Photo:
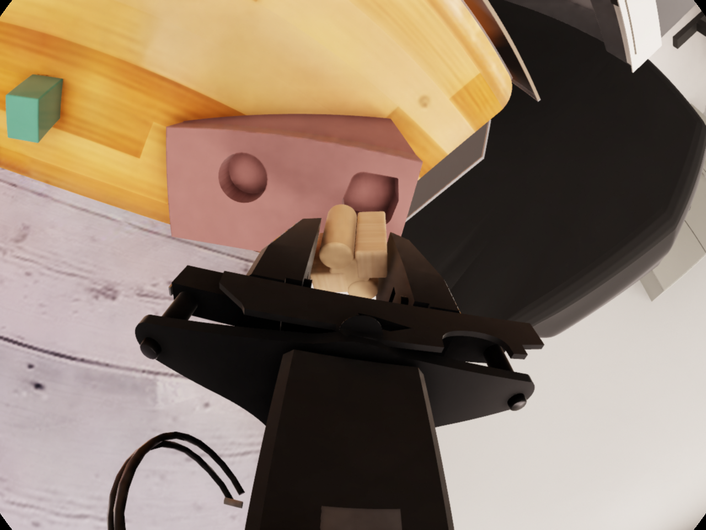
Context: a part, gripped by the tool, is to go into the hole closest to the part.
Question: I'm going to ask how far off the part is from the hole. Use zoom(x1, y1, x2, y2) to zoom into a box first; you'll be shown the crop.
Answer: zoom(280, 140, 430, 290)
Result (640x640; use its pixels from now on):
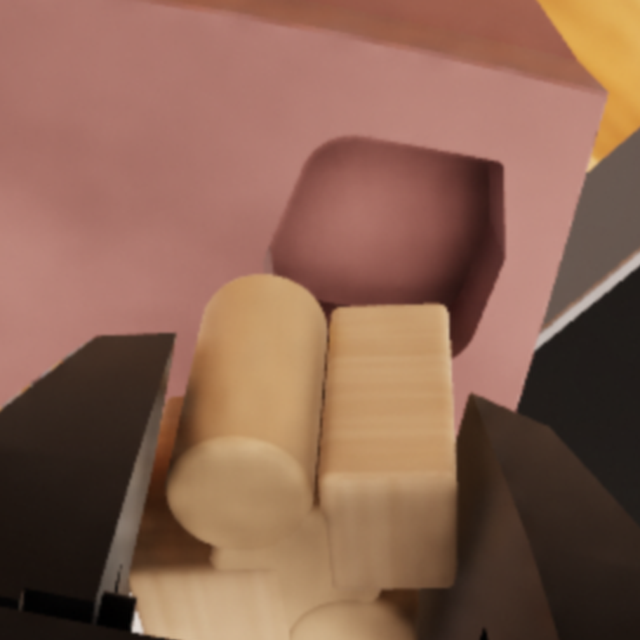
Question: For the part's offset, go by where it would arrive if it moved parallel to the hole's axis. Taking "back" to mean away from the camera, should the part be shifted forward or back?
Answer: forward
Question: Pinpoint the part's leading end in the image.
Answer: (308, 392)
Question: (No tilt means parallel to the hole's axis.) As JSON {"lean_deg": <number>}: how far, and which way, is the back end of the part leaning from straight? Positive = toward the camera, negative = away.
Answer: {"lean_deg": -10}
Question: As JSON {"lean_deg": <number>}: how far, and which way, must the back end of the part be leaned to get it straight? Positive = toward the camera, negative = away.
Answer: {"lean_deg": 10}
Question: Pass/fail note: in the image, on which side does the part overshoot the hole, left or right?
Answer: Left
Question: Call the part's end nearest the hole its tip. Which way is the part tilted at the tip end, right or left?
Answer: Right
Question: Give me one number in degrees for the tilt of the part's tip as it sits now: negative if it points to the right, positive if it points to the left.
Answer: -4°
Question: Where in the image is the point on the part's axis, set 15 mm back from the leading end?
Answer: (299, 489)
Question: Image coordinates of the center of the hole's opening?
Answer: (386, 251)
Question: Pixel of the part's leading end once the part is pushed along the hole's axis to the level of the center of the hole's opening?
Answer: (310, 273)
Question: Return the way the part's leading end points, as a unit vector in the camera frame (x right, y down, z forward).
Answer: [0.06, -0.67, 0.74]
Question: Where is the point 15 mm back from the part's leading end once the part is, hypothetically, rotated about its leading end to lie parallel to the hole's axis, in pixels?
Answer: (307, 465)
